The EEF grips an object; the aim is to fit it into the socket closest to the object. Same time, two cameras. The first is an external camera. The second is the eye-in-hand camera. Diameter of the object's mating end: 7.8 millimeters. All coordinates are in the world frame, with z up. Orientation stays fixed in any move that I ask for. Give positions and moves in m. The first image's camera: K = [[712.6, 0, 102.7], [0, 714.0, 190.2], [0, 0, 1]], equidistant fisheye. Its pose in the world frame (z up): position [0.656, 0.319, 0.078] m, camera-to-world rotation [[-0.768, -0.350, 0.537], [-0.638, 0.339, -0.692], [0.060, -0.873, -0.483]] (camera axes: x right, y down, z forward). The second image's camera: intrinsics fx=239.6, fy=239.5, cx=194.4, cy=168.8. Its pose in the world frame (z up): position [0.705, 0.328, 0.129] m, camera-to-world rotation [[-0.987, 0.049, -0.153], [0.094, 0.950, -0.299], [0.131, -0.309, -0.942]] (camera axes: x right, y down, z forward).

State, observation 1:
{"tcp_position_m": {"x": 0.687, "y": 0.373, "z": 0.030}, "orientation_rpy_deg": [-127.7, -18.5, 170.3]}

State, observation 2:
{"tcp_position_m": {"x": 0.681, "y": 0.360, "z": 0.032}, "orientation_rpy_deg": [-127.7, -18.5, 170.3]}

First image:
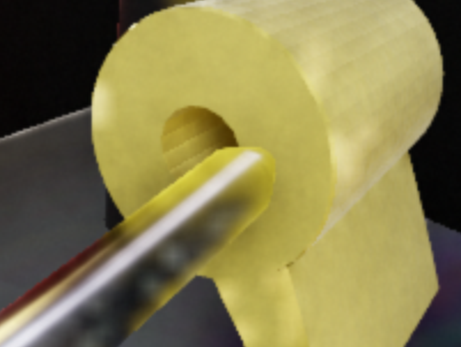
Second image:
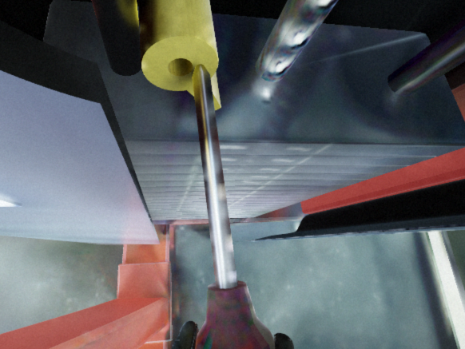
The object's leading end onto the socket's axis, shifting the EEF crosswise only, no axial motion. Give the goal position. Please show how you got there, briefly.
Now at {"x": 0.681, "y": 0.360, "z": 0.032}
Move by {"x": 0.008, "y": 0.000, "z": -0.002}
x: 0.681 + 0.008 = 0.689
y: 0.360 + 0.000 = 0.360
z: 0.032 - 0.002 = 0.030
Answer: {"x": 0.689, "y": 0.360, "z": 0.030}
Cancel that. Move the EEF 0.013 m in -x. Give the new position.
{"x": 0.668, "y": 0.360, "z": 0.032}
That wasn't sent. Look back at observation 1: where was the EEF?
{"x": 0.687, "y": 0.373, "z": 0.030}
